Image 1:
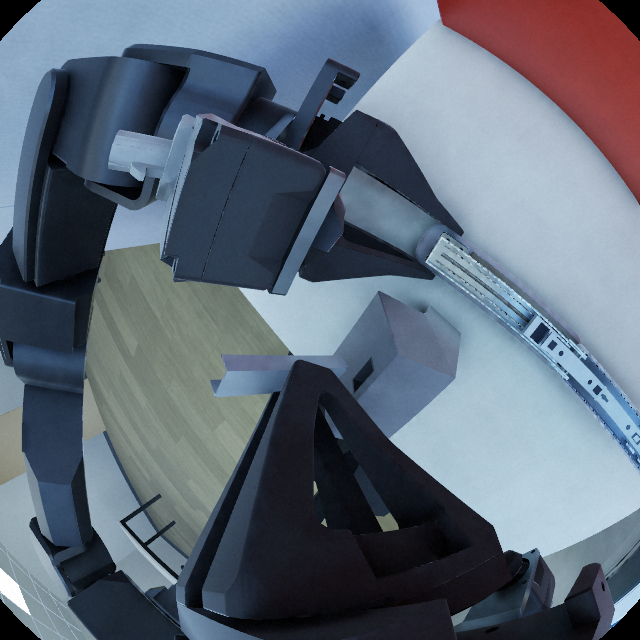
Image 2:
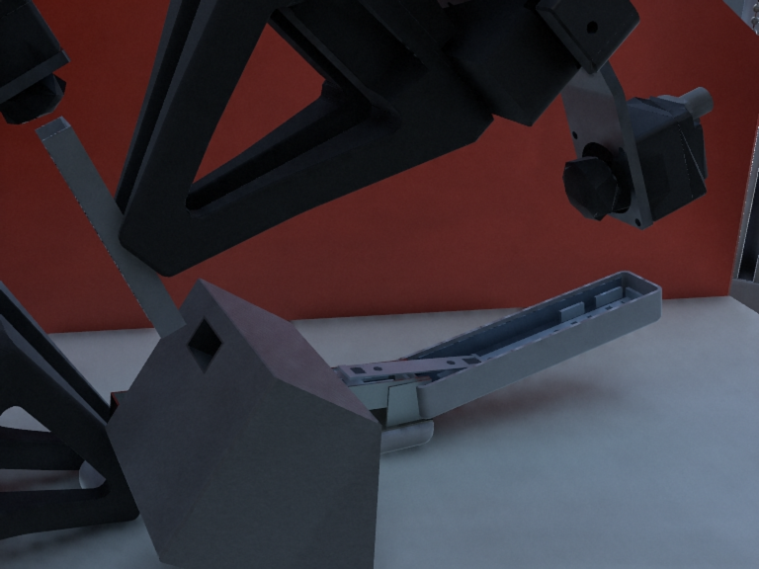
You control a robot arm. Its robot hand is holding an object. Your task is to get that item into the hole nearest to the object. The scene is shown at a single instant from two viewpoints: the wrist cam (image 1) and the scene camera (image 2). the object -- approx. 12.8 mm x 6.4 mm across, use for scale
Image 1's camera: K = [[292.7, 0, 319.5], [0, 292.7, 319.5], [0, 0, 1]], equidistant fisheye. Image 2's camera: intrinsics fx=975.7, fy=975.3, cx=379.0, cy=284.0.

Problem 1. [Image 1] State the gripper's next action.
Tilt the object's rear end 16 deg up in the image and 28 deg farther from the camera, pivoting on its leading end. Twist it 2 deg clockwise, as seen from its rear end. Move the object 2.4 mm up in the image. Then push it straight in.
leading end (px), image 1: [335, 371]
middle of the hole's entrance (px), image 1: [362, 375]
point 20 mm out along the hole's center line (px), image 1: [320, 359]
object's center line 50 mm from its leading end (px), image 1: [221, 376]
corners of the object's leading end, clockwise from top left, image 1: [340, 355], [348, 367], [331, 387], [324, 375]
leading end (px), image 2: [167, 322]
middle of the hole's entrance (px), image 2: [204, 344]
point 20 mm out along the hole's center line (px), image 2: [132, 311]
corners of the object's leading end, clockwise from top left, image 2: [149, 319], [172, 306], [186, 324], [161, 339]
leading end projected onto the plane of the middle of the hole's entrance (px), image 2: [210, 341]
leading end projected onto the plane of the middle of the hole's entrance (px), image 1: [360, 380]
